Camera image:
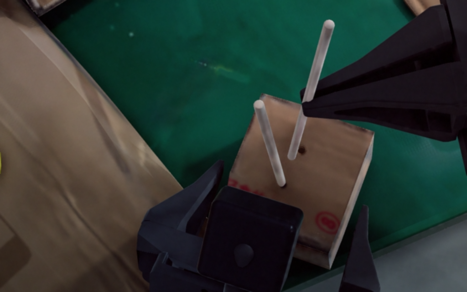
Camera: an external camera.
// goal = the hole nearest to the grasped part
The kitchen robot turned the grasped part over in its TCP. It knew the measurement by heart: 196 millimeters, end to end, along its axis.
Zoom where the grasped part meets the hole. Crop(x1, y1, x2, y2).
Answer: crop(240, 130, 340, 230)
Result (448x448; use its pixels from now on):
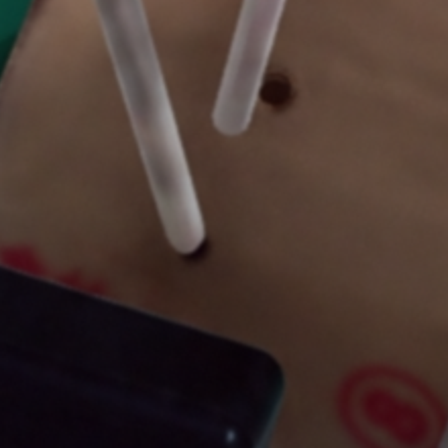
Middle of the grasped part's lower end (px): [230, 119]
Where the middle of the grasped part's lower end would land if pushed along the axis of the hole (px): [231, 141]
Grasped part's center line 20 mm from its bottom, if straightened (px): [229, 78]
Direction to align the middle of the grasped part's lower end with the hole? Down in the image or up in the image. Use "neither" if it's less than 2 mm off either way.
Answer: Up
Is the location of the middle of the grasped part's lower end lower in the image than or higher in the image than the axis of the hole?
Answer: Lower
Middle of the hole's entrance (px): [274, 89]
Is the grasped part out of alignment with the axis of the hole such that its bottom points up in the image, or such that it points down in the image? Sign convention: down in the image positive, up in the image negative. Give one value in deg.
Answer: 1
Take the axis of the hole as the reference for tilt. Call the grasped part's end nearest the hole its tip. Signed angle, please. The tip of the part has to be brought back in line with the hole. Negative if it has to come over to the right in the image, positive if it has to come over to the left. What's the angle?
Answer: -5°
